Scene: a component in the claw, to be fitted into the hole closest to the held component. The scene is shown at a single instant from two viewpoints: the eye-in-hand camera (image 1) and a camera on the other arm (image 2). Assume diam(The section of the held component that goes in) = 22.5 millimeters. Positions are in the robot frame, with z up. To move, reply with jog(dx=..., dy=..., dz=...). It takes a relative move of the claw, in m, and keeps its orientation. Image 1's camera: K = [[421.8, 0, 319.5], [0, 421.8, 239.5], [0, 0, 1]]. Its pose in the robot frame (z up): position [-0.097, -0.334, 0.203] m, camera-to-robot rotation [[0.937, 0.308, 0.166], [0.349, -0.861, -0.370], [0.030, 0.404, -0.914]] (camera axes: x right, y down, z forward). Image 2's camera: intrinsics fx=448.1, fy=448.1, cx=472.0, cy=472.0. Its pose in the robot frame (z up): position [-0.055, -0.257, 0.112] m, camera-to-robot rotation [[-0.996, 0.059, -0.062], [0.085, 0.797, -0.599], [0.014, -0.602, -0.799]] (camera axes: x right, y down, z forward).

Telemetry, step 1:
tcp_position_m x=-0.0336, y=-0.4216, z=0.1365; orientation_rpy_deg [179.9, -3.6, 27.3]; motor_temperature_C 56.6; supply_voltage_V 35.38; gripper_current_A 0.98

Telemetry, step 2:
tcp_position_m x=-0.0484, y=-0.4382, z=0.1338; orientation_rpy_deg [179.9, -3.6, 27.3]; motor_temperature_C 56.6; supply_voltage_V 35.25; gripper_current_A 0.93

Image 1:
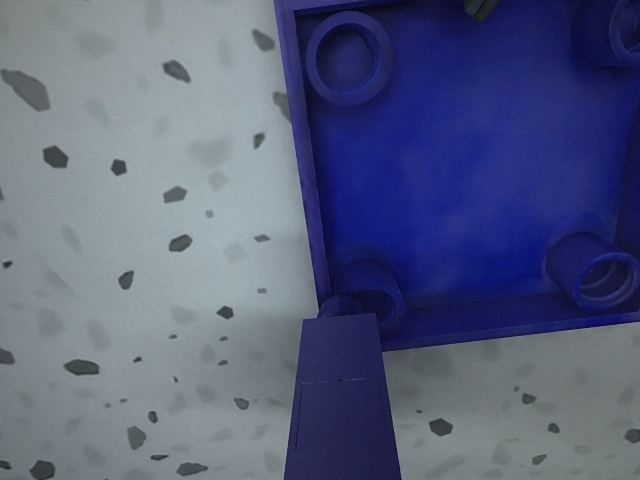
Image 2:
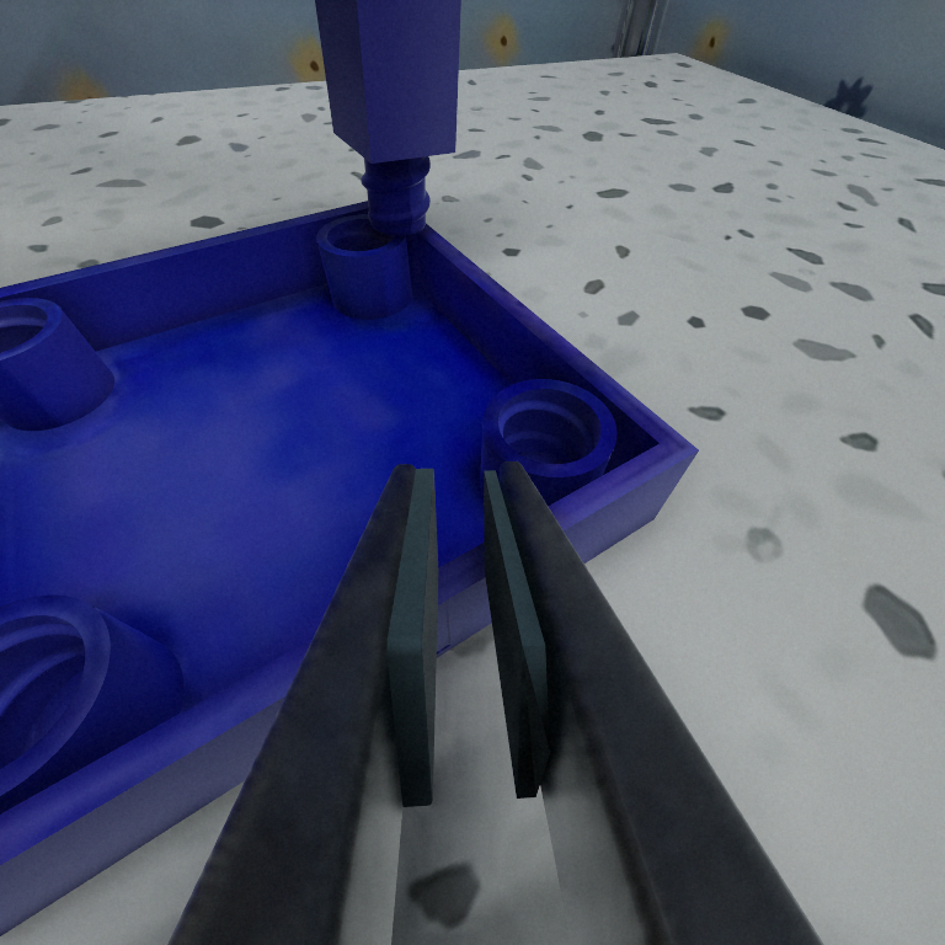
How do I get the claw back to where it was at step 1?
jog(dx=0.0148, dy=0.0166, dz=0.0027)
